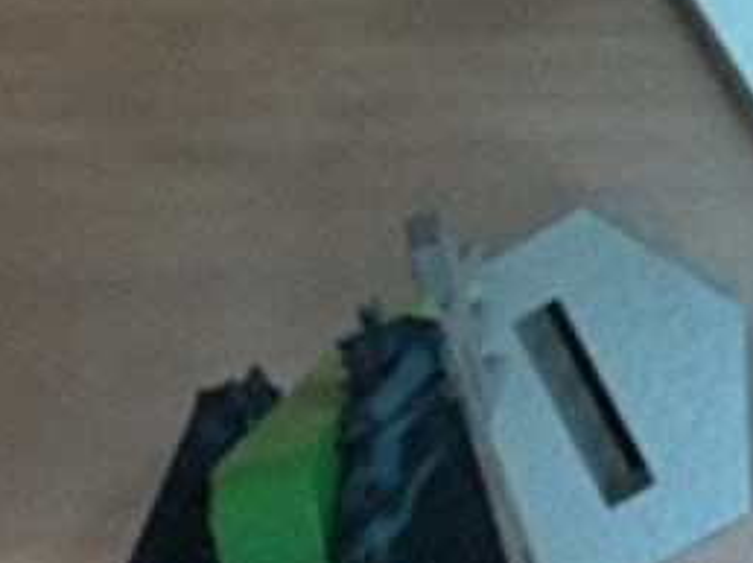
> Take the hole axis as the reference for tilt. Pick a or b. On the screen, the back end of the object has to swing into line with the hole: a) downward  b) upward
b

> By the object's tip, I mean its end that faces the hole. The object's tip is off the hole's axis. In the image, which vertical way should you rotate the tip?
Down

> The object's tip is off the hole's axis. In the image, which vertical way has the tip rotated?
Up

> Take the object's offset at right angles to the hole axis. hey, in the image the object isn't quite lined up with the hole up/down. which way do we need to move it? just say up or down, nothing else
down

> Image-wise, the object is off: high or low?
High

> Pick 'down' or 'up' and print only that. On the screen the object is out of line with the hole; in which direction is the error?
up

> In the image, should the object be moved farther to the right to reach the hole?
Yes

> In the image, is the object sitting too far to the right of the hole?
No

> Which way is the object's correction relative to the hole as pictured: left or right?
Right

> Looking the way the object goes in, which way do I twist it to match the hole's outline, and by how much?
Counterclockwise, 15°

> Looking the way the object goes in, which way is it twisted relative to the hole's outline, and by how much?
Clockwise, 15°

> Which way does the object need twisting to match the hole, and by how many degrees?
Counterclockwise, 15°

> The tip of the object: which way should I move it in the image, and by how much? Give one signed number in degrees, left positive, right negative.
-6°
